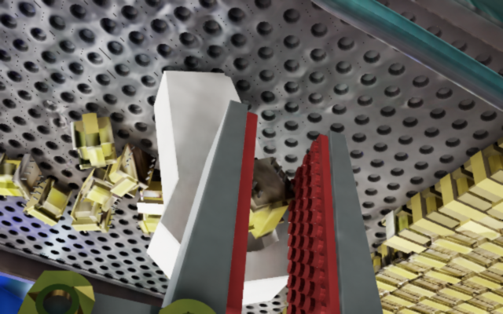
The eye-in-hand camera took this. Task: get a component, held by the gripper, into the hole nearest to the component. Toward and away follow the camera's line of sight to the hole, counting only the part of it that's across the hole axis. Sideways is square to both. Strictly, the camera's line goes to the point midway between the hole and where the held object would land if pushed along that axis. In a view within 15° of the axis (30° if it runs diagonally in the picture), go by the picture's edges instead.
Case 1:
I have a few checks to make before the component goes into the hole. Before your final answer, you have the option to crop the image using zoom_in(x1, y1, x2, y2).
zoom_in(140, 120, 310, 290)
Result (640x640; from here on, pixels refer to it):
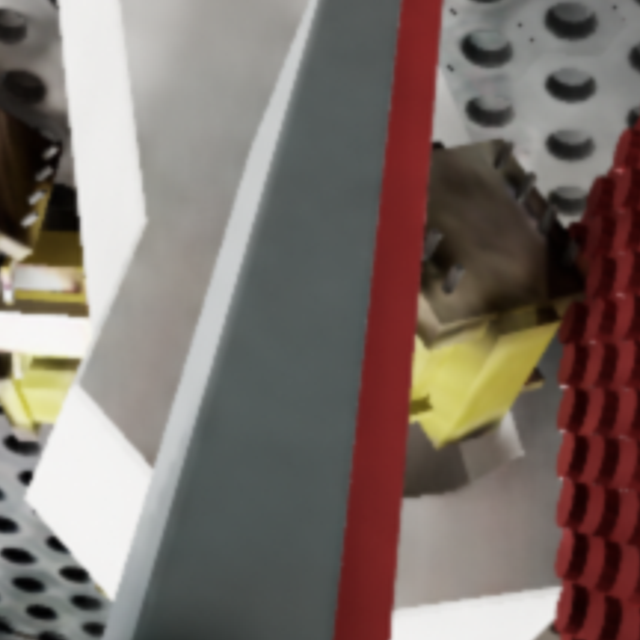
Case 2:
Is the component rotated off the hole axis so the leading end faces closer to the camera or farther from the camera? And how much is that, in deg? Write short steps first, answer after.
Leading end at (409,348)
10 mm back along its center line: (454,263)
If it were straight, that would be at (454,280)
The difference has a component of 15.3 px farther from the camera
At about 10.9 px/mm, that's 15.3 / 10.9 = 1.4 mm
Its tail end leans asin(1.4 / 10) = 8° that way, so its leading end points closer to the camera
So: Closer, 8°
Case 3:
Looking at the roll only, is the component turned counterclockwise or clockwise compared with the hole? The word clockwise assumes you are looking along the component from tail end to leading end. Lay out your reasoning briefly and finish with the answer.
Across its leading end, its midline runs from (355,261) to (465,440)
Matched to the hole, that would run from (374,259) to (446,444)
So it's rolled about 11° counterclockwise
So: Counterclockwise
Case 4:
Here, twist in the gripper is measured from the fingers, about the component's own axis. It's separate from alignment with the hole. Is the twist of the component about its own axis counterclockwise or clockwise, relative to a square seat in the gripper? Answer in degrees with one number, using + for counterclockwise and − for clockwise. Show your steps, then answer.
Across its leading end, its midline runs from (355,261) to (465,440)
Square in the fingers, that would run from (415,264) to (402,439)
So it's rolled about 34° counterclockwise
So: +34
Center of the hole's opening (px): (370,360)
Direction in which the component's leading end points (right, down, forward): [-0.33, 0.69, 0.65]
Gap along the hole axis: 3.7 mm
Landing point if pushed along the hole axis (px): (393,372)
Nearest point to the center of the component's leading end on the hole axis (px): (386,336)
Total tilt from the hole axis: 9°
